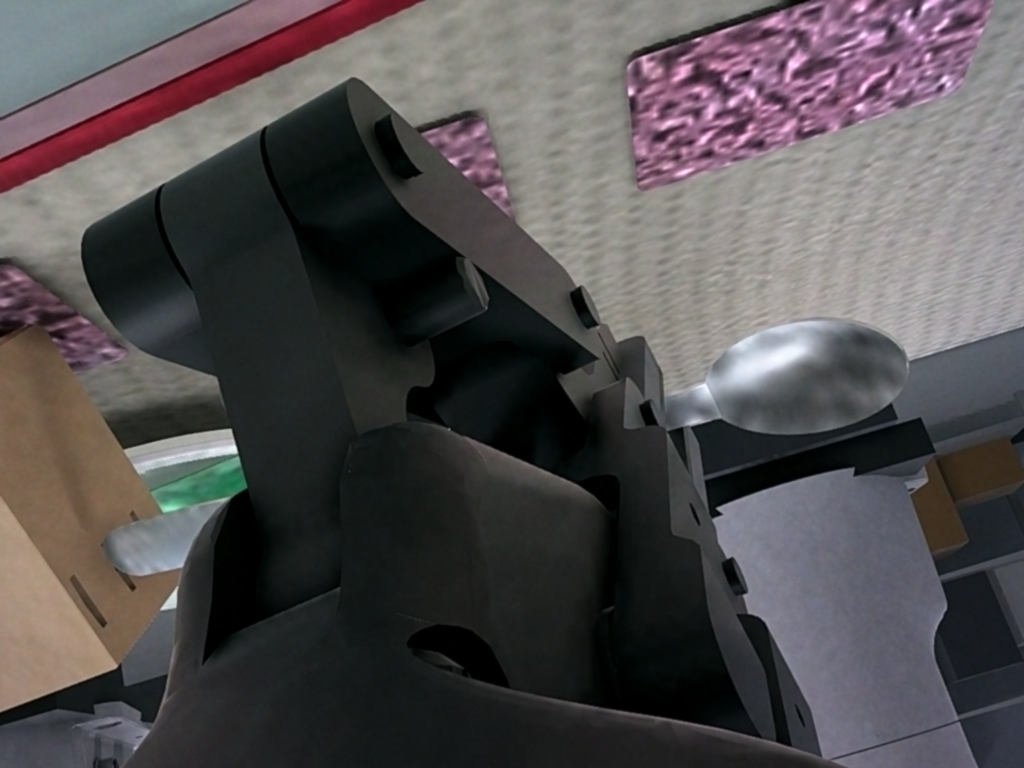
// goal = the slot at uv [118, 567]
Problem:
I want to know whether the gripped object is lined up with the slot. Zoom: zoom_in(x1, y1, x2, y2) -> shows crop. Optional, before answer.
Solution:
zoom_in(10, 420, 300, 710)
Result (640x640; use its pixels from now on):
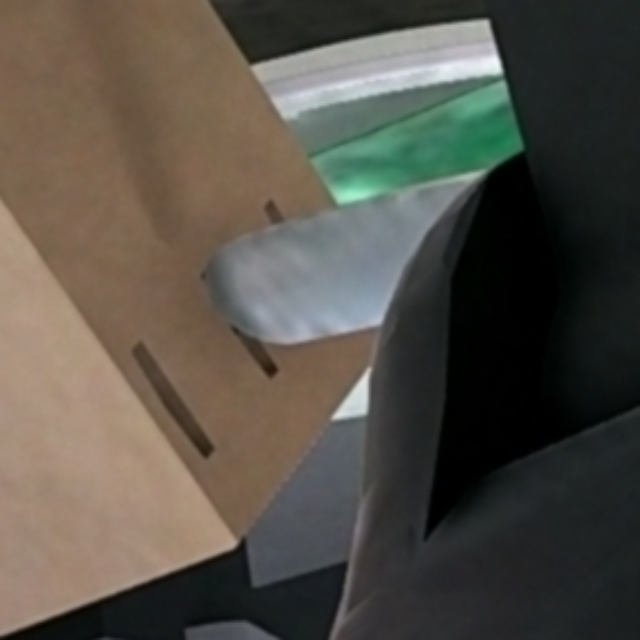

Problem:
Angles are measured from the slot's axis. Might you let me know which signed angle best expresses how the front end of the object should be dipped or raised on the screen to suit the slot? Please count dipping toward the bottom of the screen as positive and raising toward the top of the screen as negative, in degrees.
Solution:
+5°

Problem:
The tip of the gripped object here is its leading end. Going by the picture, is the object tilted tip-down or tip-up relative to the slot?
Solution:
tip-up

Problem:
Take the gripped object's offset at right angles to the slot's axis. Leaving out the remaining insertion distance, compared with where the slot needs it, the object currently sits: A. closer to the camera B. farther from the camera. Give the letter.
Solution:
A

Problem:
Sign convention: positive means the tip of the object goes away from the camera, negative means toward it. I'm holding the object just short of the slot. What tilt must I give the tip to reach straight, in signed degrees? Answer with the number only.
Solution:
-18

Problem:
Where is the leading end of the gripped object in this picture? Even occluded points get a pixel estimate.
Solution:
(217, 304)

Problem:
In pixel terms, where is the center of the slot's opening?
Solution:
(239, 324)

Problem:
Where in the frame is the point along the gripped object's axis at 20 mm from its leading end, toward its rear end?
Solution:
(336, 273)

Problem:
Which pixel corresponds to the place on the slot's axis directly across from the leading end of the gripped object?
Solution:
(281, 307)

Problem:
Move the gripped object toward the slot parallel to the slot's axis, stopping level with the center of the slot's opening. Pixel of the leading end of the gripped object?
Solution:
(174, 322)
